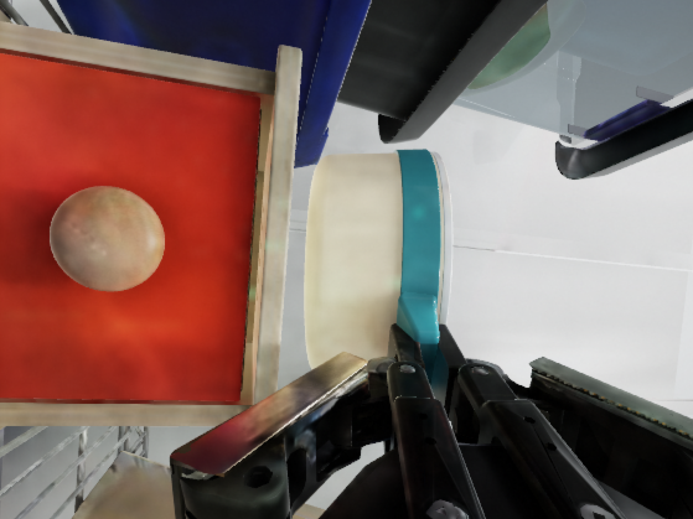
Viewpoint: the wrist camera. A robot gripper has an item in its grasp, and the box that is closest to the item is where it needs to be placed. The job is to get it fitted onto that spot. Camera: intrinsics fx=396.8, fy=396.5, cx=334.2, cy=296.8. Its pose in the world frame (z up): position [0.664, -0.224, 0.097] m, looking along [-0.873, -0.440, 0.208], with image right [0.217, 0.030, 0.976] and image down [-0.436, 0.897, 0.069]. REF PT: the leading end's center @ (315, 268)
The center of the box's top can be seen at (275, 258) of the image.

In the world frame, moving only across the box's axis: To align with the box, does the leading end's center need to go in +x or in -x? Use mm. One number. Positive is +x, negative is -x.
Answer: +1
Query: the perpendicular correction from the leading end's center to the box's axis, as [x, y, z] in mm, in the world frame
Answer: [1.1, -3.2, 0.0]
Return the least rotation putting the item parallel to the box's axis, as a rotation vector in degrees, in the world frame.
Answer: [5, -13, 0]
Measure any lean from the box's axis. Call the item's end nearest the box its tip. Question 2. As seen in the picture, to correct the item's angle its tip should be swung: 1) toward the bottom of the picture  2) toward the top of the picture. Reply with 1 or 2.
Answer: 2
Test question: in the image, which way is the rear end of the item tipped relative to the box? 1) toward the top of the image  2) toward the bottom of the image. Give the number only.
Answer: 1
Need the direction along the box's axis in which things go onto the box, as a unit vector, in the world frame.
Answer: [0.00, 0.00, -1.00]
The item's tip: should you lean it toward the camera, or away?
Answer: toward
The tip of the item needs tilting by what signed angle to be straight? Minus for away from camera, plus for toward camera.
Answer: +14°
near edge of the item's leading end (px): (303, 269)
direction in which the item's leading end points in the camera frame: [-1.00, -0.04, 0.04]
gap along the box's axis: 22 mm
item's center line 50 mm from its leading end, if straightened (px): (399, 275)
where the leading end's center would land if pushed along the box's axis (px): (275, 264)
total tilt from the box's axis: 14°
